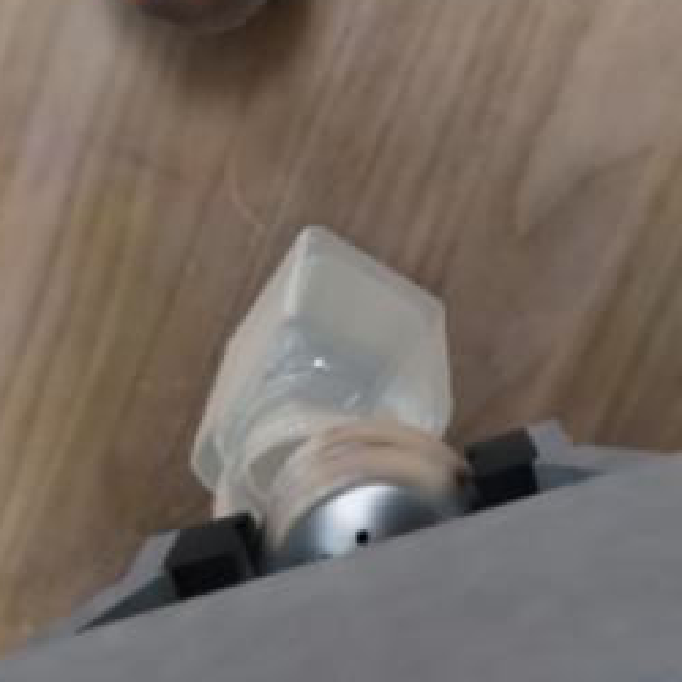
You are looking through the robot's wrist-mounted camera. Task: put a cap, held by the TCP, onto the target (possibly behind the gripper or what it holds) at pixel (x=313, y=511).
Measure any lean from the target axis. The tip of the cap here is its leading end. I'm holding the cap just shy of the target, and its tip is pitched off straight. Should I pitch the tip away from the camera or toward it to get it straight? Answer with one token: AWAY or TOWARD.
TOWARD

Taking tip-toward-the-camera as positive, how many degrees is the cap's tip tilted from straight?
-7 degrees

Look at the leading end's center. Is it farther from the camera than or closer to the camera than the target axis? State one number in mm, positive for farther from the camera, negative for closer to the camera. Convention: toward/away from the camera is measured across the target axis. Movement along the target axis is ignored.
-1.0

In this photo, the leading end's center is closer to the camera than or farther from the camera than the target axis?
Closer

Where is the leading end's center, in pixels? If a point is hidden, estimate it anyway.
(373, 523)

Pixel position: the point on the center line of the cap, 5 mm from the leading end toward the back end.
(373, 536)

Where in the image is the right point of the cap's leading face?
(480, 526)

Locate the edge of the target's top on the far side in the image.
(308, 597)

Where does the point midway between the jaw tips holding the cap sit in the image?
(372, 520)

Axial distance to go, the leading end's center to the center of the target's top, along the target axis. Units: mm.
5.0 mm

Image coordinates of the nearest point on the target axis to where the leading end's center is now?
(311, 527)

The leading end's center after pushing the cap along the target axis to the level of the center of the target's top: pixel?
(373, 507)
